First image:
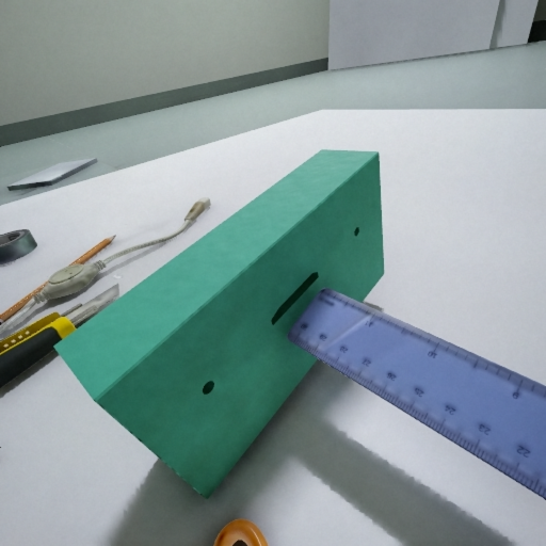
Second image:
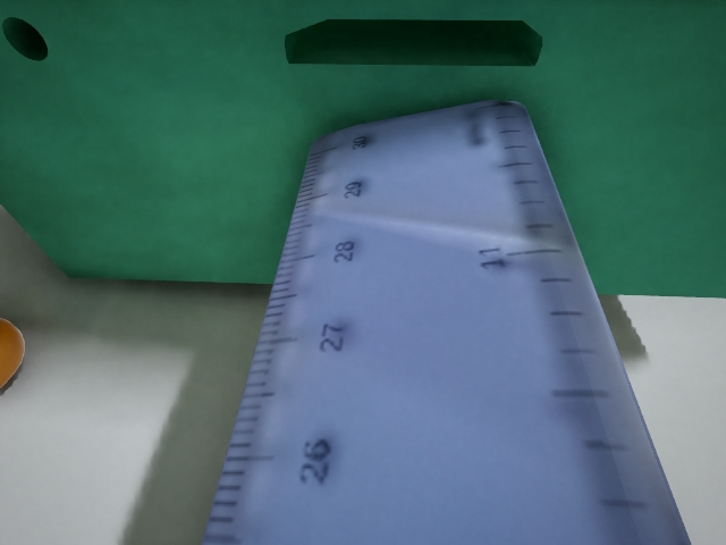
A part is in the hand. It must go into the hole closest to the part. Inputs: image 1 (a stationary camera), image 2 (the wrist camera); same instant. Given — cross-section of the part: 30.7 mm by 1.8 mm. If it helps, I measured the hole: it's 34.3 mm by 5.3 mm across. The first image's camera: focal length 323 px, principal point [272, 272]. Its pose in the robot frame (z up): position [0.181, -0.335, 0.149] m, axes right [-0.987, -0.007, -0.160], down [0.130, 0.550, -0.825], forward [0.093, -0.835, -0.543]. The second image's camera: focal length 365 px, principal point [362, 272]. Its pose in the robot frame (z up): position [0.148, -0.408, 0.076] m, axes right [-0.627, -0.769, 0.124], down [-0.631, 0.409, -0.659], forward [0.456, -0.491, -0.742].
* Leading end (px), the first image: [303, 311]
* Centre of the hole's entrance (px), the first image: [295, 295]
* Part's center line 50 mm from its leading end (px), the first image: [410, 367]
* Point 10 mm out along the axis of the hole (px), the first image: [314, 303]
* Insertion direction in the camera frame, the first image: [-0.73, -0.27, 0.63]
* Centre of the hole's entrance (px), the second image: [411, 43]
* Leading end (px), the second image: [408, 118]
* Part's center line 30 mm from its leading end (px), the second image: [408, 282]
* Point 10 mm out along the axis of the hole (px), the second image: [415, 71]
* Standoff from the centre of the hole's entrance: 2.1 mm
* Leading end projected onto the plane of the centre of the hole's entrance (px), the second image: [407, 112]
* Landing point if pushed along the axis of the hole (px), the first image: [300, 309]

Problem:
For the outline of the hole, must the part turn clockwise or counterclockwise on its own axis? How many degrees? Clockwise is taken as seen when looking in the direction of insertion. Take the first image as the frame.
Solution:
Clockwise, 14°

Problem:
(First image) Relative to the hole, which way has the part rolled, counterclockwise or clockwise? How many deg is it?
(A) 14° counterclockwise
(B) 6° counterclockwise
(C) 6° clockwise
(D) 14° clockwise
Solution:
A

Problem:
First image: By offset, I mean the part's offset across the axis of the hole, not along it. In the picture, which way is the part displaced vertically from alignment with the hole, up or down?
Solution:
Down

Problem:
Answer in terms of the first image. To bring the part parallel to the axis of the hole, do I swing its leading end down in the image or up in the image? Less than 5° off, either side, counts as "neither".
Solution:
neither

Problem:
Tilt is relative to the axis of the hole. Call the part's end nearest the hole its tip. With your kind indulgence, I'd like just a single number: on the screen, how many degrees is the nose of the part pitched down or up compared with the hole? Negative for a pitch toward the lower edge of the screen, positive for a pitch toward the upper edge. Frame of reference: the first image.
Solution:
+4°

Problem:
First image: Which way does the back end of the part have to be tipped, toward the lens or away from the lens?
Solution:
Toward the lens

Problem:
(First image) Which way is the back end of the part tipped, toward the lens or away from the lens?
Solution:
Away from the lens

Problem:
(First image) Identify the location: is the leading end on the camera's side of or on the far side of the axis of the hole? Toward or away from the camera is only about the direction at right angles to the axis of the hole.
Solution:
Far side

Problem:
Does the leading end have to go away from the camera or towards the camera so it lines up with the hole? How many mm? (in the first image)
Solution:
Towards, 7.7 mm
